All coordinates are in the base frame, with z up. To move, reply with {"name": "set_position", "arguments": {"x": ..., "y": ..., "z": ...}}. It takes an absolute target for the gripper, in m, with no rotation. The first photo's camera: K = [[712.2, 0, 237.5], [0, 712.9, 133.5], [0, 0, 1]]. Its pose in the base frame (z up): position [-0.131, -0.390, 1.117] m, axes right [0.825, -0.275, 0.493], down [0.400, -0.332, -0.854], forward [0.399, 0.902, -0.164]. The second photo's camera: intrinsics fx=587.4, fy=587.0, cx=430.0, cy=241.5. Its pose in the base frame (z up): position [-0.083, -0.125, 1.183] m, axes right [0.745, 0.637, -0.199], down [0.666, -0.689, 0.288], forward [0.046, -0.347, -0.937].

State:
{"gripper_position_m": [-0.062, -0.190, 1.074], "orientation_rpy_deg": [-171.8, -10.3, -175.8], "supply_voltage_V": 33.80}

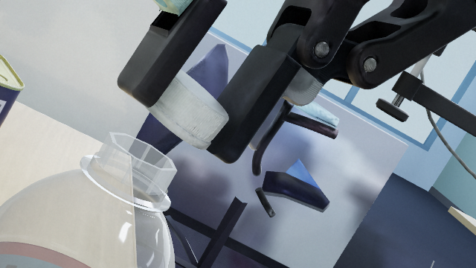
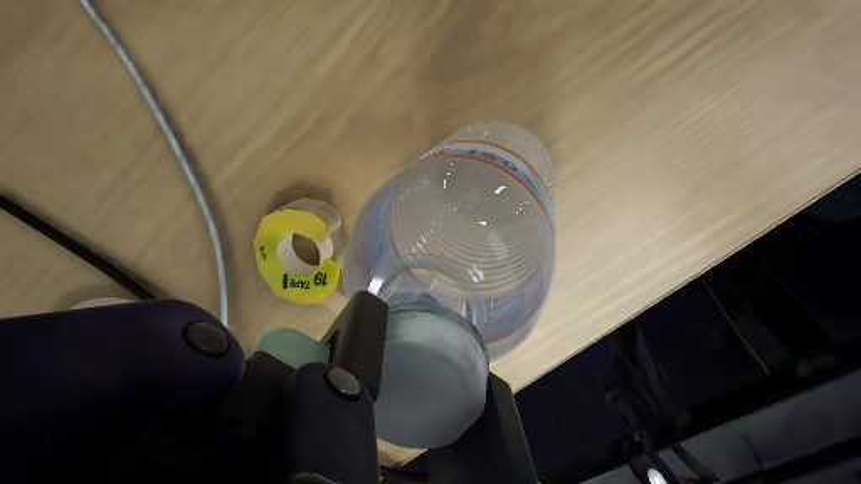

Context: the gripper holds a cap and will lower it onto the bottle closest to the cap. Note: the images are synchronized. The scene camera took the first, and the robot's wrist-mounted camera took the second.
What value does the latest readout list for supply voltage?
33.80 V

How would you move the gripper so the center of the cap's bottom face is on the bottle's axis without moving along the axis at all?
{"name": "set_position", "arguments": {"x": -0.065, "y": -0.193, "z": 1.074}}
